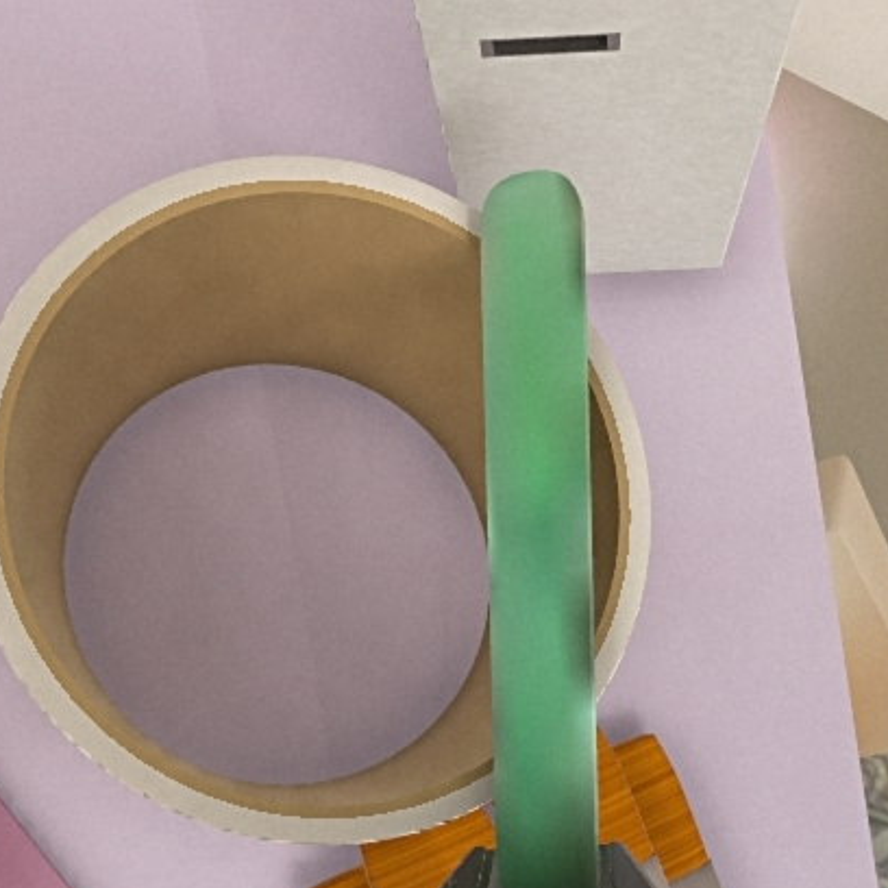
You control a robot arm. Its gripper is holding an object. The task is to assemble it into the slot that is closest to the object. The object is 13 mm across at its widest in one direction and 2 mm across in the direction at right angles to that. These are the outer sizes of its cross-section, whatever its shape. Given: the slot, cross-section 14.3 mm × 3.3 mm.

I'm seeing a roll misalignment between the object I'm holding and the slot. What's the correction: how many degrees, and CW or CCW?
13.6° CW
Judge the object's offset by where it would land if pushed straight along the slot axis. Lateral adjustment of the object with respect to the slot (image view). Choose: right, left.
Right
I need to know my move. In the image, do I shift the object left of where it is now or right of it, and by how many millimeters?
Right of it, 2.8 mm
